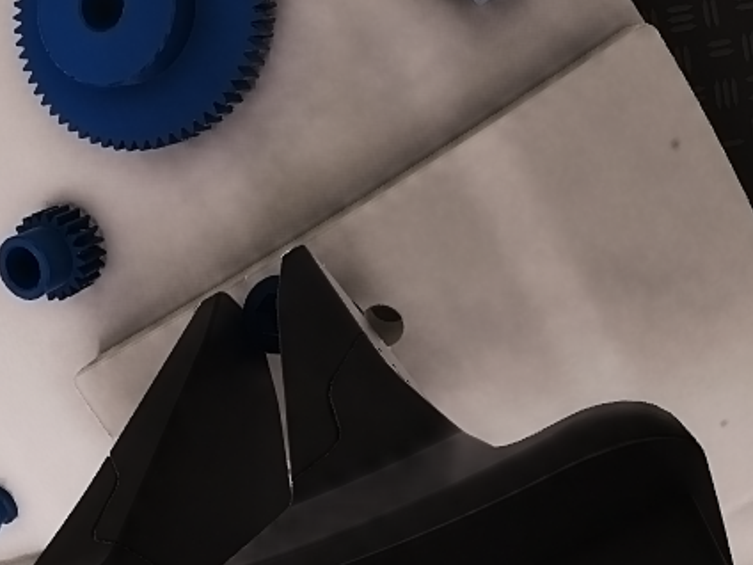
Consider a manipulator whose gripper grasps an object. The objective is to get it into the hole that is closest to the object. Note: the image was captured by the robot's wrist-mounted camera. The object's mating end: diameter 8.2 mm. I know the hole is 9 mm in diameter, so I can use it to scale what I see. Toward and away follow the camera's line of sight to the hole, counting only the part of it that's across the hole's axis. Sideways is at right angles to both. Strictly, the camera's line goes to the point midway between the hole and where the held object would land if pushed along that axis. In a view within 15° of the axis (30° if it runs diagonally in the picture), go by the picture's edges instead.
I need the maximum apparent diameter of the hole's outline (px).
45

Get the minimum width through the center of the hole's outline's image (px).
41

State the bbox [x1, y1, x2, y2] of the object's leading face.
[326, 300, 364, 342]

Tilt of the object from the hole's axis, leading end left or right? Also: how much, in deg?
21 degrees right

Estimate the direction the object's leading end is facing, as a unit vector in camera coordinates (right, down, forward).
[0.49, 0.25, 0.84]

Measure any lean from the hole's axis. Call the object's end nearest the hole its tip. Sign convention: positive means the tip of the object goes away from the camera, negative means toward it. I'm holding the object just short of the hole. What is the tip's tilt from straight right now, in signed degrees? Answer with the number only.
16

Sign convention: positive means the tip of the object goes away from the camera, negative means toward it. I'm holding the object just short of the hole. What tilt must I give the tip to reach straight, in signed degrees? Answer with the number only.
-16

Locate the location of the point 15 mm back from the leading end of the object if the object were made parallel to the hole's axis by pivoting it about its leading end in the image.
[328, 352]

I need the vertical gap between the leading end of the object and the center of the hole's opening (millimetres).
3

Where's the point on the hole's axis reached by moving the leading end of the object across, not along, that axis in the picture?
[378, 332]

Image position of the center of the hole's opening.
[380, 326]

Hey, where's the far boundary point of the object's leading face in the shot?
[334, 339]

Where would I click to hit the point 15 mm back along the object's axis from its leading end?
[311, 318]

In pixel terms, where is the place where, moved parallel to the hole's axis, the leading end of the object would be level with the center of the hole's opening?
[348, 315]

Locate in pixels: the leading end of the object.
[345, 321]
